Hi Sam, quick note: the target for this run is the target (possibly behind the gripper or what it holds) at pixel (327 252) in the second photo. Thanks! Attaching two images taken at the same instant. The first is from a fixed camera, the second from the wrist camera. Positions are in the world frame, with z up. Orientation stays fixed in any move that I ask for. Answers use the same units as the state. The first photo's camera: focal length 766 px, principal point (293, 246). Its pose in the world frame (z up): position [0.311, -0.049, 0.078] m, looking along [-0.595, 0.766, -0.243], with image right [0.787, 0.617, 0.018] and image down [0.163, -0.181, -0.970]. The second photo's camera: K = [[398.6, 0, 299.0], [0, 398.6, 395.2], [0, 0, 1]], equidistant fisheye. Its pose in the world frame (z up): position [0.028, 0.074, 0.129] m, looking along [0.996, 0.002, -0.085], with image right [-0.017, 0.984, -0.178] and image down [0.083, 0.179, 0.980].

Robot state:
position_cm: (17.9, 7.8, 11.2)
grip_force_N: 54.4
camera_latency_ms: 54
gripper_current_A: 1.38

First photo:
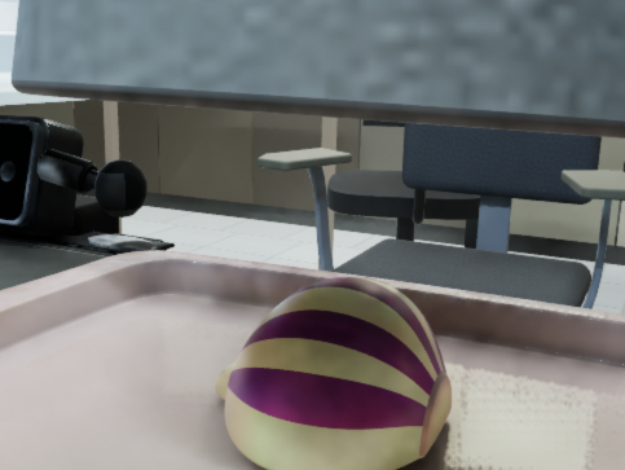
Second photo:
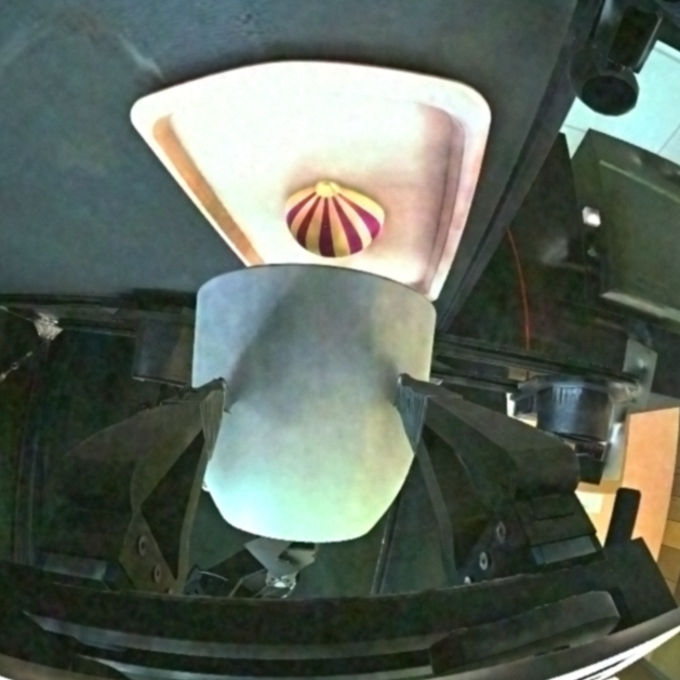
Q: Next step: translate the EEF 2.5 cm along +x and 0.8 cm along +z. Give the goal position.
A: (20.4, 7.8, 12.0)
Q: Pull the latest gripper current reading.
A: 1.38 A
